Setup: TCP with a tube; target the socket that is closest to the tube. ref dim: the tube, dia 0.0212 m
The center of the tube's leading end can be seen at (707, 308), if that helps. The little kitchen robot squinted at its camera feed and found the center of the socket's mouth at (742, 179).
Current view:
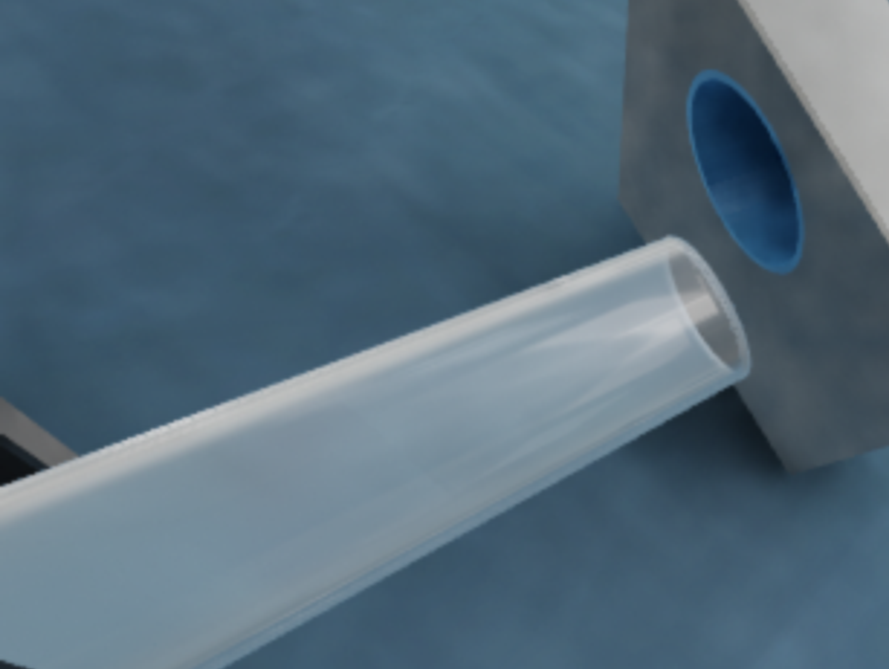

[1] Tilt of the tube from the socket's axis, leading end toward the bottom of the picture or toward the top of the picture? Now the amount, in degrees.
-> 0°
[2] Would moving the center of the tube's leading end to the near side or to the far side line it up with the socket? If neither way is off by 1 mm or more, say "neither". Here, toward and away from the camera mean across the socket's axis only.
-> near side
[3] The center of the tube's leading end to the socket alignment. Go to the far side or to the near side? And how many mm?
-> near side, 5.5 mm
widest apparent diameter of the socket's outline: 201 px
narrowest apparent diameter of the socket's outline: 79 px
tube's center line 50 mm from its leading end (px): (186, 550)
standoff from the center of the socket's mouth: 9.9 mm
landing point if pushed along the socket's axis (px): (770, 279)
